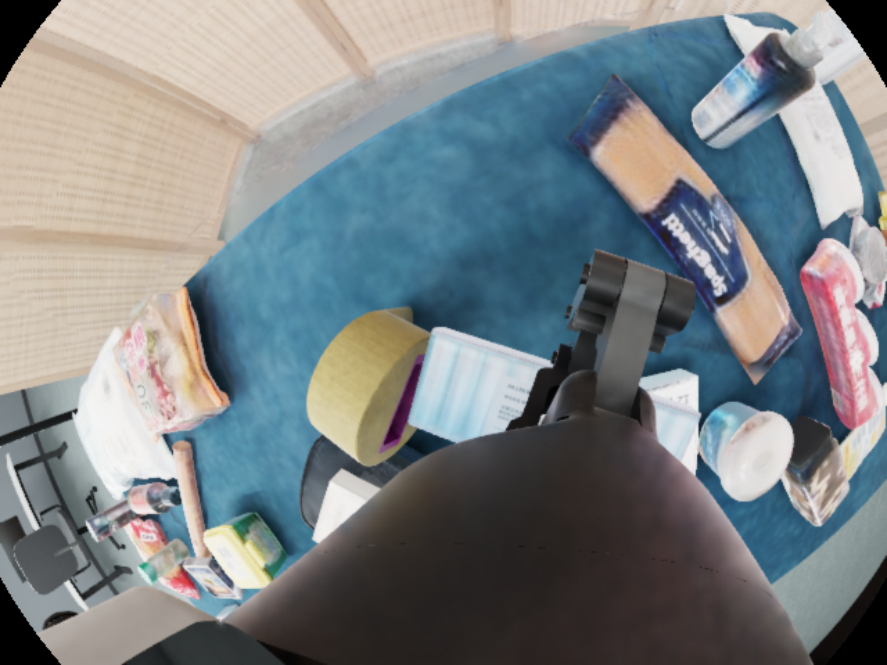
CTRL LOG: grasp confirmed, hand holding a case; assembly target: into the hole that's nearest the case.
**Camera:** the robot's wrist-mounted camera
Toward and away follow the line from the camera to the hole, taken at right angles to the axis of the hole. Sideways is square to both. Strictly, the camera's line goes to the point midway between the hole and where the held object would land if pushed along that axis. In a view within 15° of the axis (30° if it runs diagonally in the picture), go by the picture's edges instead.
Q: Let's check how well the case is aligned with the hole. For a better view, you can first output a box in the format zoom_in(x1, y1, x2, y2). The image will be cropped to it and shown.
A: zoom_in(230, 135, 760, 665)
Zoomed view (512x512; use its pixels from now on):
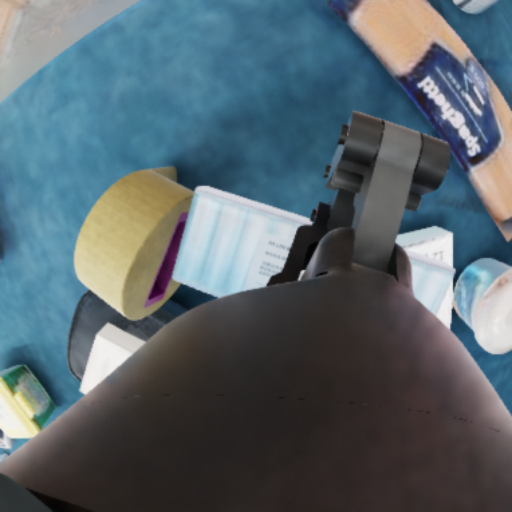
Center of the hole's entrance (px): (170, 260)
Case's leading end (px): (186, 231)
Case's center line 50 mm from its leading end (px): (273, 262)
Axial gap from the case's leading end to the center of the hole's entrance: 13 mm
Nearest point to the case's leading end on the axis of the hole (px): (186, 270)
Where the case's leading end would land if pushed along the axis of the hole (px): (168, 221)

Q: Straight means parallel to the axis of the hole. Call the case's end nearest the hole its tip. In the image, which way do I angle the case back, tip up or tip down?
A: Tip up

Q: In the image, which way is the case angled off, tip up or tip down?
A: Tip down

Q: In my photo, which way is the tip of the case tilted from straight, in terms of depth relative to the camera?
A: Toward the camera

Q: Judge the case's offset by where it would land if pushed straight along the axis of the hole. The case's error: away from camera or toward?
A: Toward the camera.

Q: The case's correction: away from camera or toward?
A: Away from the camera.

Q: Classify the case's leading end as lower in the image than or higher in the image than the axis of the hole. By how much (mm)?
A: Higher, 20 mm

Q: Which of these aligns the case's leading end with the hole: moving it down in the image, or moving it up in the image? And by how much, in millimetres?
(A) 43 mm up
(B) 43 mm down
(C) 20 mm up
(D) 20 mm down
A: D
